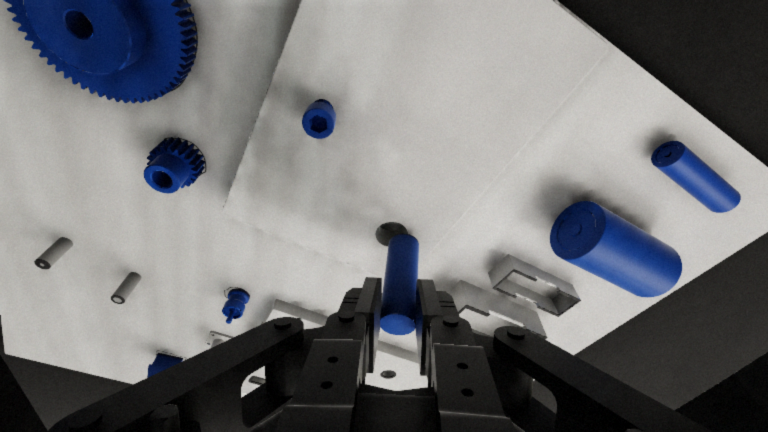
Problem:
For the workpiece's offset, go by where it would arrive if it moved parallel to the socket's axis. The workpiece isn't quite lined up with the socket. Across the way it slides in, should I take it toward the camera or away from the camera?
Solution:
toward

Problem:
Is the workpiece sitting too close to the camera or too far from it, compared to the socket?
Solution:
Too far

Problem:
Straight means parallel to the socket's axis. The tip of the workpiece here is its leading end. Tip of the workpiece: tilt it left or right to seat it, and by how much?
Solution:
Left by 6°

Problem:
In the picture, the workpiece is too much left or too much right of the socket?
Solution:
Too much right

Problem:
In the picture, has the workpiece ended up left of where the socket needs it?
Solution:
No

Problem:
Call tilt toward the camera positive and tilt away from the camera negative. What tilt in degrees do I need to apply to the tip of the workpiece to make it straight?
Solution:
-3°

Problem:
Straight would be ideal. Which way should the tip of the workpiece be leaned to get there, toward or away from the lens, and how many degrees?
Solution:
Away from the lens, 3°

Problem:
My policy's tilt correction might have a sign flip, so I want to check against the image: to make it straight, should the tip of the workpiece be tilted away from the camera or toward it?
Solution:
The tip should be tilted away from the camera.
